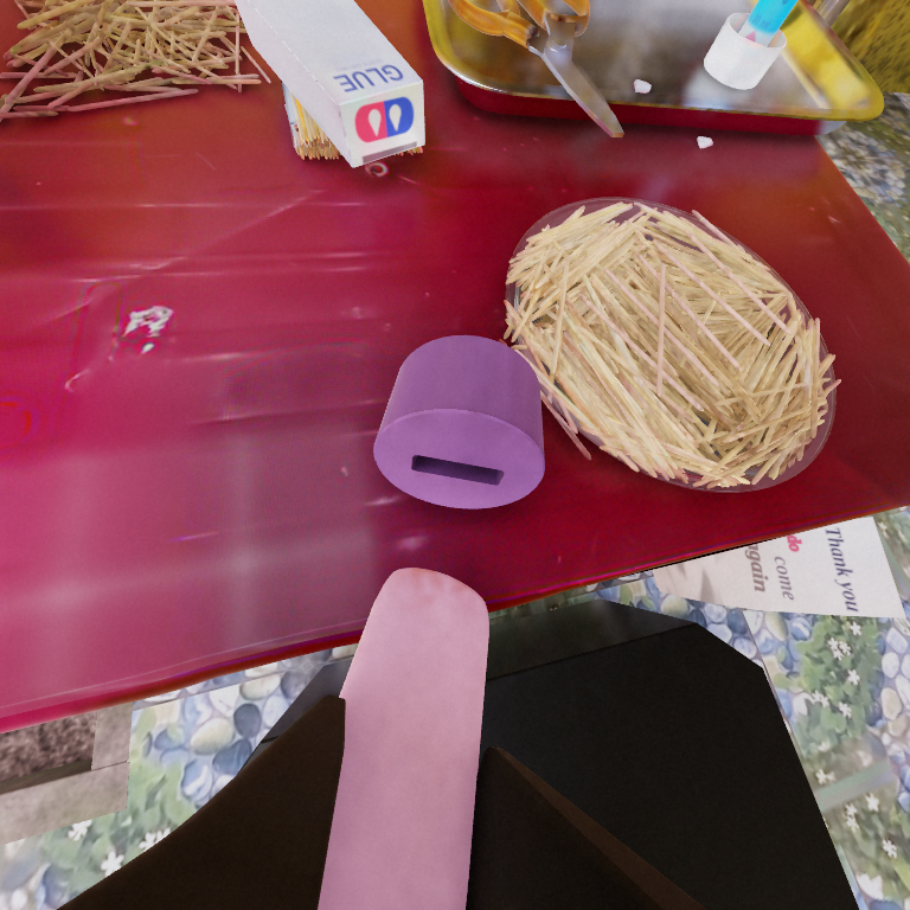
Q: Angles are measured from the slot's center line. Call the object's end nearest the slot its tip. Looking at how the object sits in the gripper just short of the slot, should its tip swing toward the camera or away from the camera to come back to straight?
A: Its tip should swing 14° toward the camera.
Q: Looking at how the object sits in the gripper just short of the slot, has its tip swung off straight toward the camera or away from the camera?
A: Its tip has swung 14° away from the camera.
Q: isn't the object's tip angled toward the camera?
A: no
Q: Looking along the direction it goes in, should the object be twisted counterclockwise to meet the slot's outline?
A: Yes.
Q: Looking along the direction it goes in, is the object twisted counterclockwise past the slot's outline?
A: No.
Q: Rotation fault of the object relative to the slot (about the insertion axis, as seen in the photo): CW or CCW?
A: CW
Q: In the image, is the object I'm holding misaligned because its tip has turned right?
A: Yes
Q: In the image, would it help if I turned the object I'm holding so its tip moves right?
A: No
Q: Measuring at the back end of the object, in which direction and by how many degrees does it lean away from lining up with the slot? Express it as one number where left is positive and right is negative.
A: +4°
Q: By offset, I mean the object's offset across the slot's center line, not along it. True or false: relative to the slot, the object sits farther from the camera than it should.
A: True
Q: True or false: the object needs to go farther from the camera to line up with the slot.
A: False
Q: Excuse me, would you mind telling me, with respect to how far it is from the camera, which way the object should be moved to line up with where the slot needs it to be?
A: Nearer the camera
